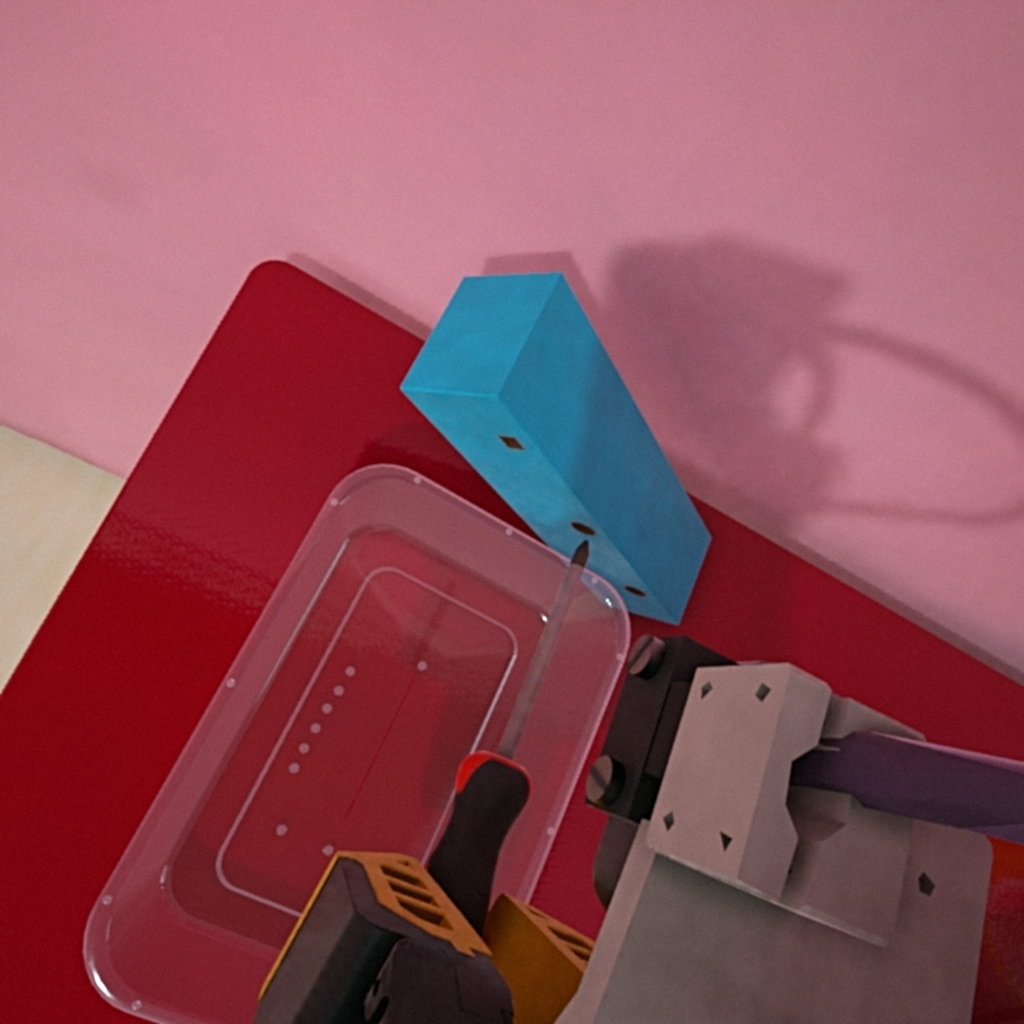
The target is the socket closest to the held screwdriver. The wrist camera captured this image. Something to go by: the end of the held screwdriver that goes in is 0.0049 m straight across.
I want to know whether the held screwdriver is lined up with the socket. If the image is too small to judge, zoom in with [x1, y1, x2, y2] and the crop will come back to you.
[520, 480, 670, 630]
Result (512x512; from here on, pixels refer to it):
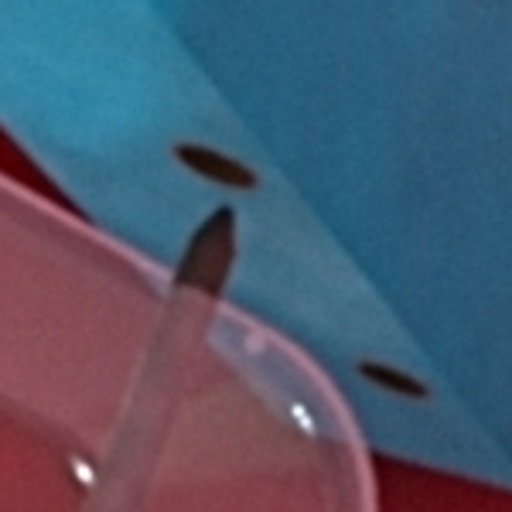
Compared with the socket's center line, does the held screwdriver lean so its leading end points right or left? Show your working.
Leading end at (227, 206)
20 mm back along its center line: (150, 406)
If it were straight, that would be at (140, 405)
The difference has a component of 9.9 px right
At about 11.55 px/mm, that's 9.9 / 11.55 = 0.9 mm
Its rear end leans asin(0.9 / 20) = 3° that way, so its leading end points left
Answer: left
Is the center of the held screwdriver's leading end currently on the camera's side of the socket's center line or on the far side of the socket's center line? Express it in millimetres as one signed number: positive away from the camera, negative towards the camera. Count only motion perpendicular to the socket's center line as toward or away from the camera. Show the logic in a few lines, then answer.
Leading end at (227, 206), socket at (215, 166)
Gap along the axis ≈ 5.8 mm
Pushed straight in, it lands at (252, 151)
Its miss has a component of 28.6 px towards the camera
Scale that way ≈ 3.59 px/mm
Offset = 28.6 / 3.59 = 8.0 mm
Answer: -8.0
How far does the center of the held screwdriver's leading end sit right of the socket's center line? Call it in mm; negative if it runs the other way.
+2.5
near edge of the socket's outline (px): (220, 154)
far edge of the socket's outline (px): (210, 178)
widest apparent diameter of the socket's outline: 80 px
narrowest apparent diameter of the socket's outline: 26 px
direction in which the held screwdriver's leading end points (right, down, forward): [0.37, -0.85, 0.37]
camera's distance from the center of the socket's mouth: 23.1 cm
